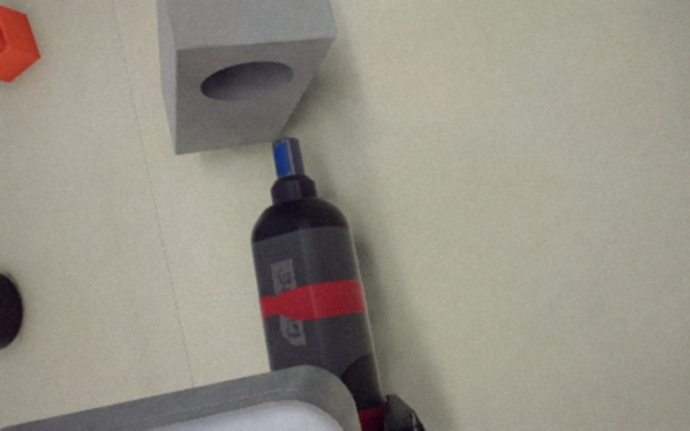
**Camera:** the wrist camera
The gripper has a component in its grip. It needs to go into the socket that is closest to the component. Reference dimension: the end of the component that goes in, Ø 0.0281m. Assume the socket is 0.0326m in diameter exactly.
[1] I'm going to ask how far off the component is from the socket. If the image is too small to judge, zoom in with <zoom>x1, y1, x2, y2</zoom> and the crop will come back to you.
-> <zoom>40, 0, 470, 430</zoom>
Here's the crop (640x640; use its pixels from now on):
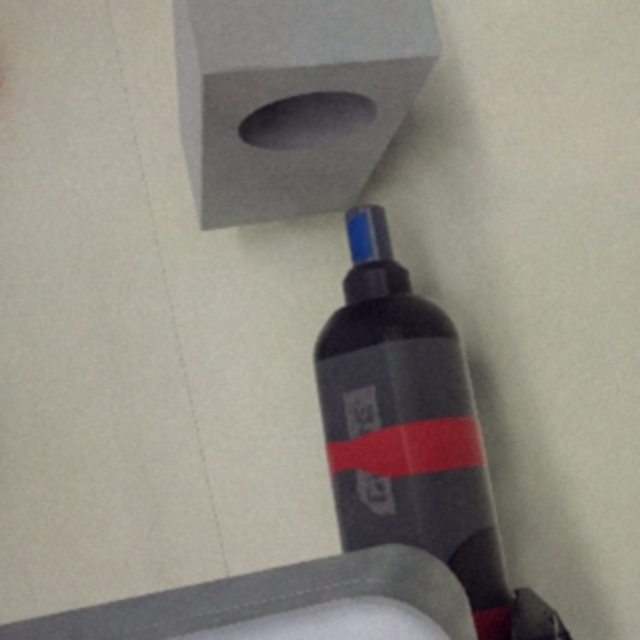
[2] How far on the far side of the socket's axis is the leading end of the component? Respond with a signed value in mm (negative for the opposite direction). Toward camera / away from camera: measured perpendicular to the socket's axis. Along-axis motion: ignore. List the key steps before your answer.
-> Leading end at (364, 212), socket at (309, 122)
Gap along the axis ≈ 21.0 mm
Pushed straight in, it lands at (346, 131)
Its miss has a component of 15.4 px away from the camera
Scale that way ≈ 1.56 px/mm
Offset = 15.4 / 1.56 = 9.9 mm
=> +9.9
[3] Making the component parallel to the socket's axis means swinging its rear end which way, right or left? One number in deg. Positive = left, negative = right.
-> -3
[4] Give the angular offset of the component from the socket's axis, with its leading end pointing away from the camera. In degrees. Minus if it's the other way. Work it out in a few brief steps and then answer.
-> If it were straight, the component would be seen about 75° from end-on
It's seen about 69° from end-on
Its rear end leans 75 - 69 = 6° toward the camera, so its leading end points away from the camera
=> +6
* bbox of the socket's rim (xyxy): [238, 91, 377, 150]
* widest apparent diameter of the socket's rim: 141 px
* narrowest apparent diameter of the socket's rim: 54 px
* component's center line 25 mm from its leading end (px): (381, 311)
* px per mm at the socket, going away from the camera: 1.7
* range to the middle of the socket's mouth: 19.2 cm
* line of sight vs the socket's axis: 68 degrees
